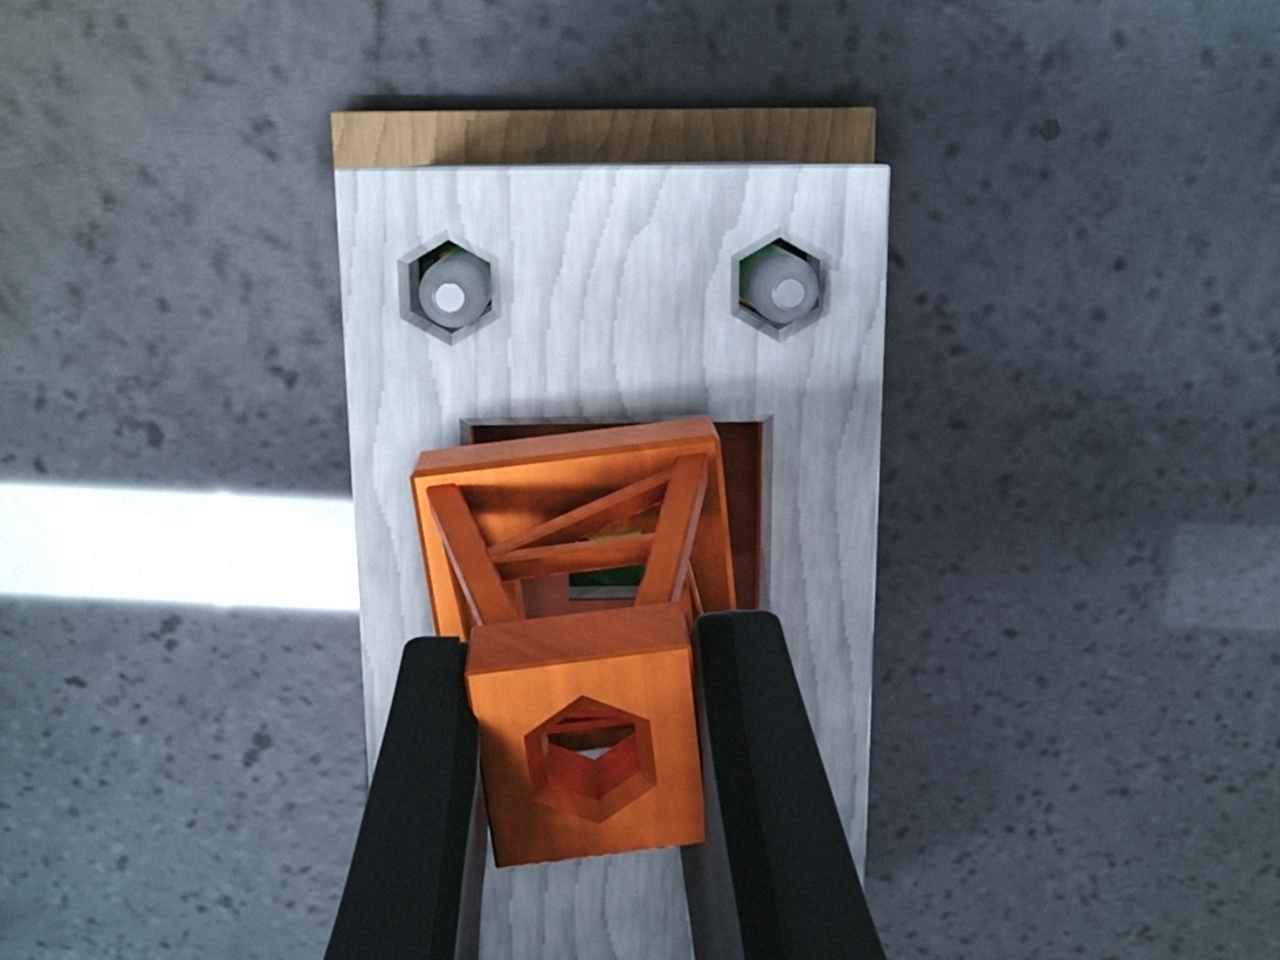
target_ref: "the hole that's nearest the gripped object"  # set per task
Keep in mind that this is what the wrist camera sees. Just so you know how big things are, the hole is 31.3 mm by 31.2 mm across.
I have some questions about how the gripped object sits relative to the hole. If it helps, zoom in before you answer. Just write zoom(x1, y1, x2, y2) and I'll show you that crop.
zoom(270, 360, 870, 960)
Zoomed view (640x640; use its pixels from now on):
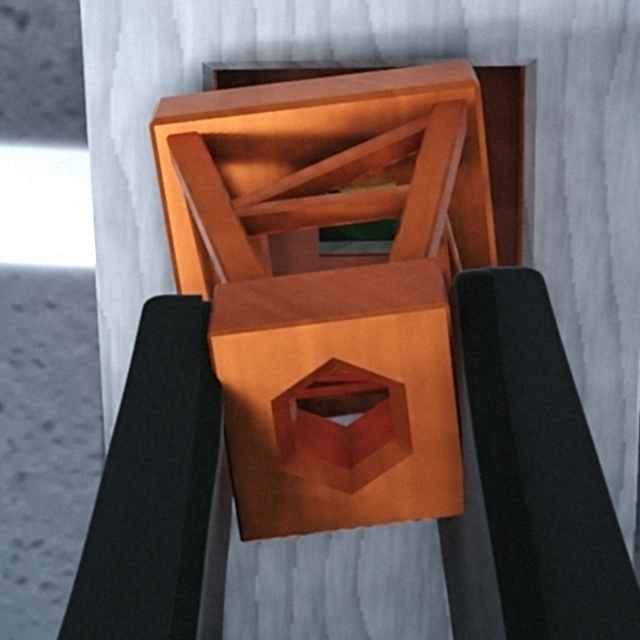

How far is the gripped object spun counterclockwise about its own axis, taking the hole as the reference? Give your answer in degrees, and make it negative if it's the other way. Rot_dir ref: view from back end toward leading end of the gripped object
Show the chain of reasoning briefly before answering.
Across its leading end, its midline runs from (179, 242) to (484, 205)
Matched to the hole, that would run from (178, 227) to (485, 220)
So it's rolled about 6° counterclockwise
So: 6

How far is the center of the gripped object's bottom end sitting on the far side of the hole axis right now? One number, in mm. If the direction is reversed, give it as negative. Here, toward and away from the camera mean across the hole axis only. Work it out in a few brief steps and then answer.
Leading end at (332, 223), hole at (371, 219)
Gap along the axis ≈ 4.5 mm
Pushed straight in, it lands at (332, 210)
Its miss has a component of 11.0 px to the near side
Scale that way ≈ 9.5 px/mm
Offset = 11.0 / 9.5 = 1.2 mm
So: -1.2

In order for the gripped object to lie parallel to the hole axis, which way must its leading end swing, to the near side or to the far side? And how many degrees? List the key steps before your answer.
If it were straight, the gripped object would be seen about 17° from end-on
It's seen about 21° from end-on
Its back end leans 21 - 17 = 4° to the far side, so its leading end points to the near side
So: far side, 4°

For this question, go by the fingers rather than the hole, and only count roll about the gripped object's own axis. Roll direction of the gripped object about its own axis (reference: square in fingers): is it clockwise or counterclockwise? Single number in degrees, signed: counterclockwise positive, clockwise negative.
7

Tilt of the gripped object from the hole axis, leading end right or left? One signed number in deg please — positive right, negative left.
-1

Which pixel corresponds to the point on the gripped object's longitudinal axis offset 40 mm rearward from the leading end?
(342, 420)

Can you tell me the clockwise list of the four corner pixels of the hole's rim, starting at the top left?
(207, 66), (532, 62), (527, 364), (218, 370)

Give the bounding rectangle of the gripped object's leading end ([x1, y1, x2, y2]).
[155, 57, 498, 380]

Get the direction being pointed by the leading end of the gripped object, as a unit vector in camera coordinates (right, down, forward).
[-0.06, -0.29, 0.95]

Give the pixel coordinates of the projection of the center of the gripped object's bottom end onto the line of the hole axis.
(373, 233)

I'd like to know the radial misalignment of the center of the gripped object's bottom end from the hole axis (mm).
4.1 mm
